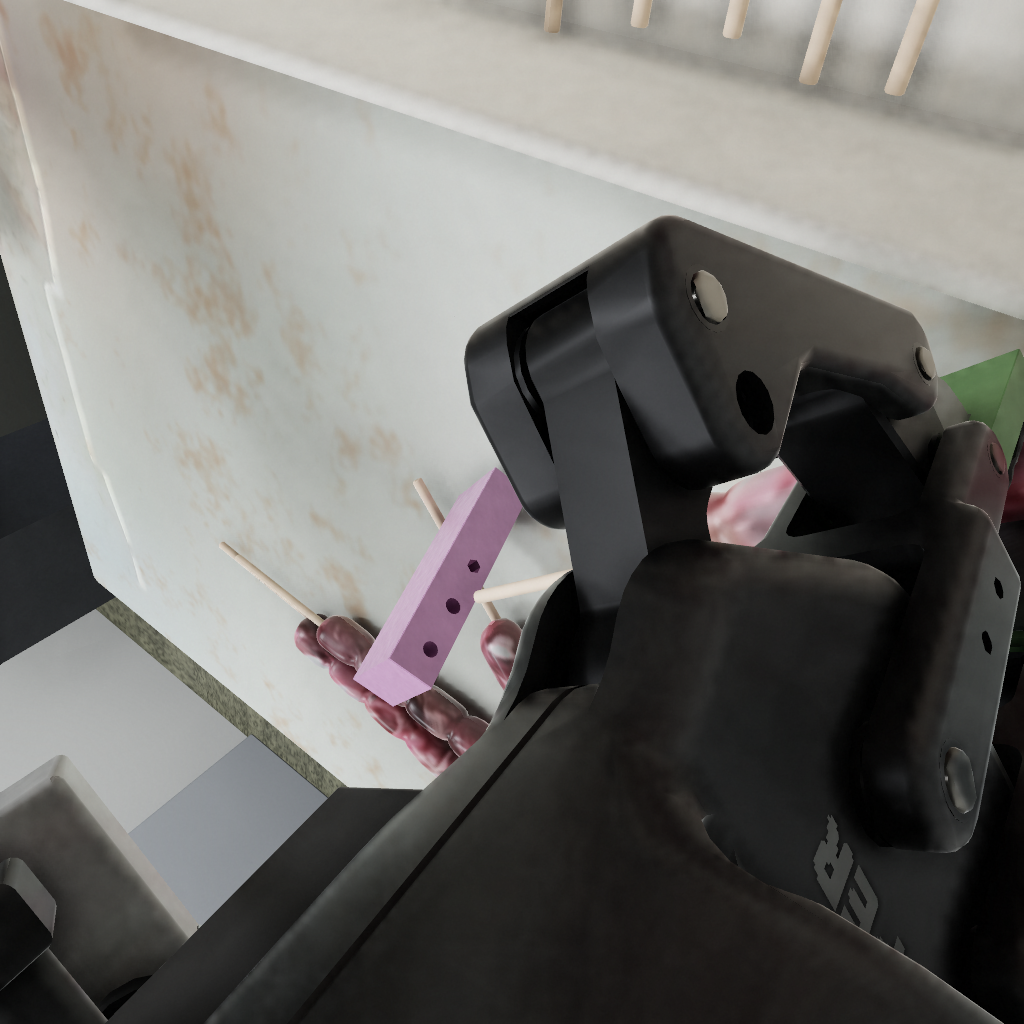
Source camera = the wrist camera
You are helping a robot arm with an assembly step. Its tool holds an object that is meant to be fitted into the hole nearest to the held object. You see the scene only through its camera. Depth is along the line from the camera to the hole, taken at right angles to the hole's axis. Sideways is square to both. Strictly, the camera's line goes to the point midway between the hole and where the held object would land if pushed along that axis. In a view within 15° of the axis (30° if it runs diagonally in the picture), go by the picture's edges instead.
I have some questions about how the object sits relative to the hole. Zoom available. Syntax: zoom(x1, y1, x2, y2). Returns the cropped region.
zoom(390, 530, 520, 660)
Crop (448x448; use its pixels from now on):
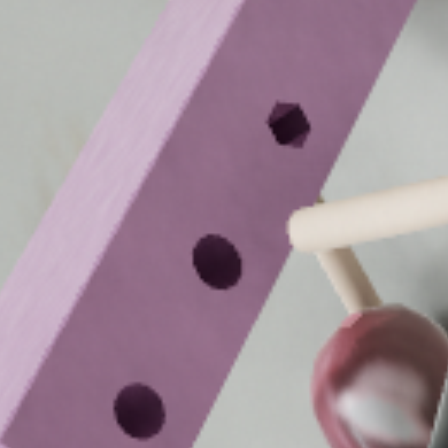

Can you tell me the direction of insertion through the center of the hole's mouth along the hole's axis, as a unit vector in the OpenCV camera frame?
[-0.54, 0.38, 0.75]

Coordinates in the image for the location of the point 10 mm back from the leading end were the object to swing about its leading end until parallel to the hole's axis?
(359, 198)

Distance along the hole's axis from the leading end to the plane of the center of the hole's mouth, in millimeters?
15.1 mm

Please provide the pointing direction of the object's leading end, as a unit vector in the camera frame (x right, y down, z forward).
[-0.65, 0.23, 0.73]

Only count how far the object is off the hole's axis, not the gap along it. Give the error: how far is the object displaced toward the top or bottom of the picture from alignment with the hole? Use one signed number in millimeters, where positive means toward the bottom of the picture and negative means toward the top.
+1.6 mm

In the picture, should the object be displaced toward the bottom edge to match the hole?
No

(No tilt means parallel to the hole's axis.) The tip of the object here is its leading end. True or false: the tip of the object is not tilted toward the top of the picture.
False

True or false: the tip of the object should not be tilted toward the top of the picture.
True

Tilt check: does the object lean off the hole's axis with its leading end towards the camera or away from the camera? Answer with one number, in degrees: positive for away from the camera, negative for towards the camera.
-2

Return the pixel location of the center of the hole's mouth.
(217, 262)

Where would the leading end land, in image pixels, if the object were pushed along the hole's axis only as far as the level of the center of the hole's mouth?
(221, 278)

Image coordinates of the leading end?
(302, 232)
